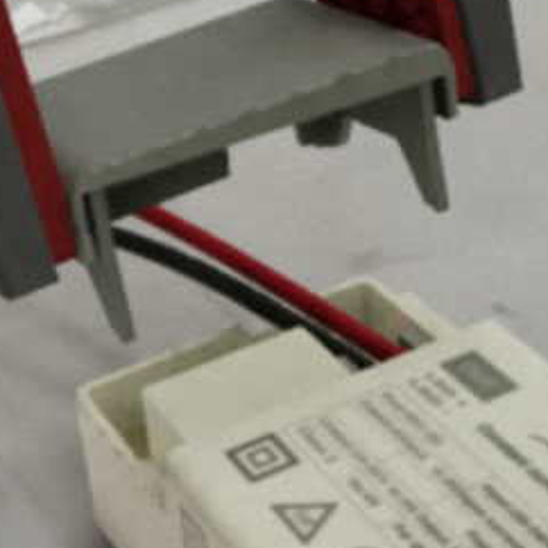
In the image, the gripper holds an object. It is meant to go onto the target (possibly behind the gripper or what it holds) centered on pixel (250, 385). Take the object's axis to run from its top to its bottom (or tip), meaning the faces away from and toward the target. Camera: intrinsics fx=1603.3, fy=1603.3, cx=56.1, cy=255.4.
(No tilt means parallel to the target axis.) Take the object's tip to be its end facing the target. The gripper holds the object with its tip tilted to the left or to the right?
The tip is tilted to the right.
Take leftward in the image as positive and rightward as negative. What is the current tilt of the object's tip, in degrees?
-3°
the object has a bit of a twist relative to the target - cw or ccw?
ccw
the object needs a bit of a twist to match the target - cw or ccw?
cw
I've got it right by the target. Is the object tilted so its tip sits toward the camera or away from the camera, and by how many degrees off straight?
Tip toward the camera, 7°
